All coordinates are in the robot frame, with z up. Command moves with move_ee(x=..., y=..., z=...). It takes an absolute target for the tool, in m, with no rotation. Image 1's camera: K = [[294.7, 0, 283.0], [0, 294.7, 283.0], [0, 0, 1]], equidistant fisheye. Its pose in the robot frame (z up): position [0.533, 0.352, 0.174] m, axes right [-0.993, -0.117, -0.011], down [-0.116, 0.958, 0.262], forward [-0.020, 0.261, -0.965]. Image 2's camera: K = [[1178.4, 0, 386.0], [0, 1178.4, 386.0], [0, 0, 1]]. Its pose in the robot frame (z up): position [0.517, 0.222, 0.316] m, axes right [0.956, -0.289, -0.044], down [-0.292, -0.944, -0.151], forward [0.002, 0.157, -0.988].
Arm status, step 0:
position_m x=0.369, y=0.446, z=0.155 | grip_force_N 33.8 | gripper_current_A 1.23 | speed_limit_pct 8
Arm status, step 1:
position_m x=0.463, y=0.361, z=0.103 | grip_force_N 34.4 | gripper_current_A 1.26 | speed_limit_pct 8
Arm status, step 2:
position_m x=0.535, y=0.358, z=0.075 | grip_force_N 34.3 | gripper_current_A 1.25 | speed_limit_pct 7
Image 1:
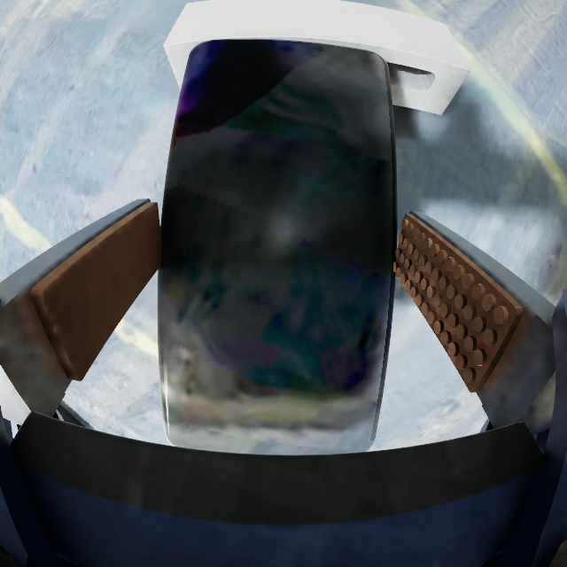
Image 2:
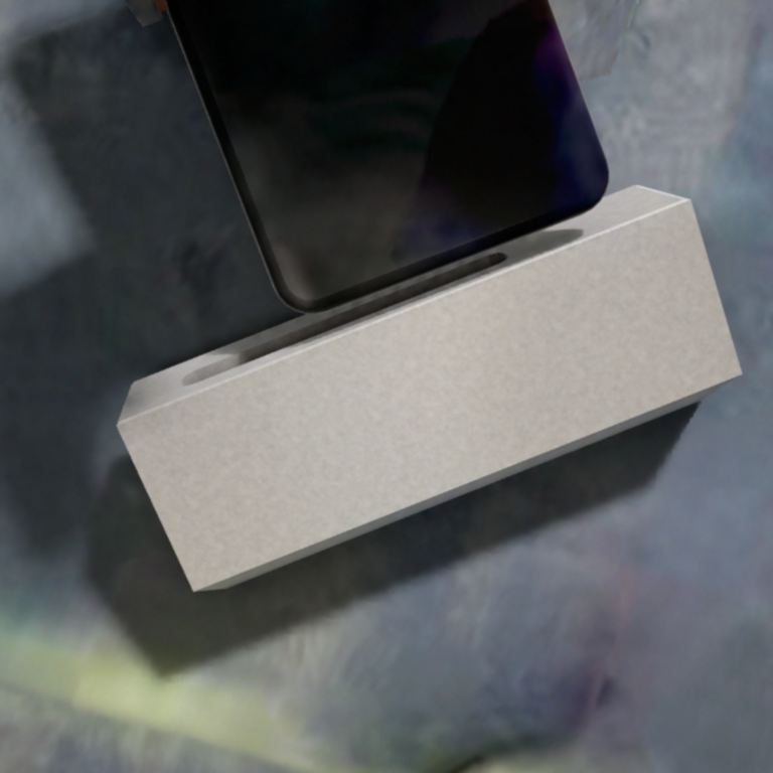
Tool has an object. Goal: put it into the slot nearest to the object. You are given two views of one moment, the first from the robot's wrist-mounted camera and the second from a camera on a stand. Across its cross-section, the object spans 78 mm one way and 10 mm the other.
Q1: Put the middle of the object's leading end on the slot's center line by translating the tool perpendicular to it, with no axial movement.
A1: move_ee(x=0.508, y=0.362, z=0.062)

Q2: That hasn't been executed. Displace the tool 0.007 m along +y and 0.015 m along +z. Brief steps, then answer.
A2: Now at x=0.535, y=0.358, z=0.075
Move by x=0.000, y=0.007, z=0.015
x: 0.535 + 0.000 = 0.535
y: 0.358 + 0.007 = 0.365
z: 0.075 + 0.015 = 0.090
Final answer: move_ee(x=0.535, y=0.365, z=0.090)

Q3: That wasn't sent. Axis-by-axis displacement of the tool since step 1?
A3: x=0.072, y=-0.003, z=-0.028

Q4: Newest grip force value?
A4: 34.3 N
